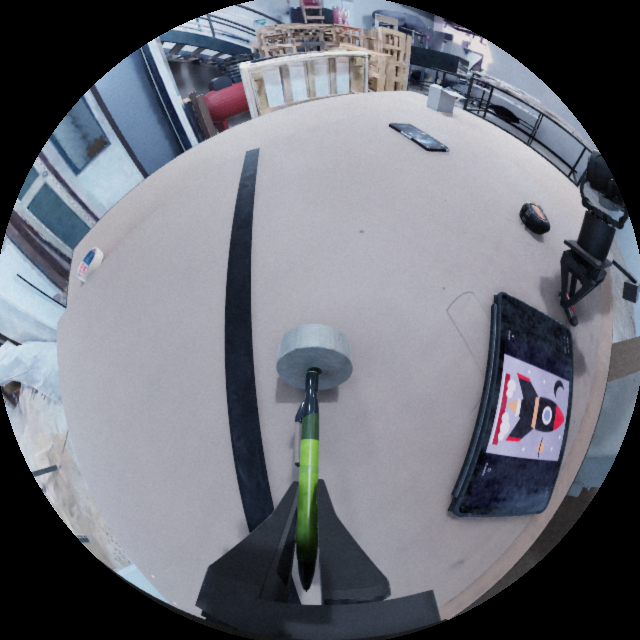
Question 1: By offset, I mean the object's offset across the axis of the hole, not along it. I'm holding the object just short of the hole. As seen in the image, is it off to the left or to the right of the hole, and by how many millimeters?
To the left, 2 mm
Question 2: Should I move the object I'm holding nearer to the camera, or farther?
I should move it nearer.
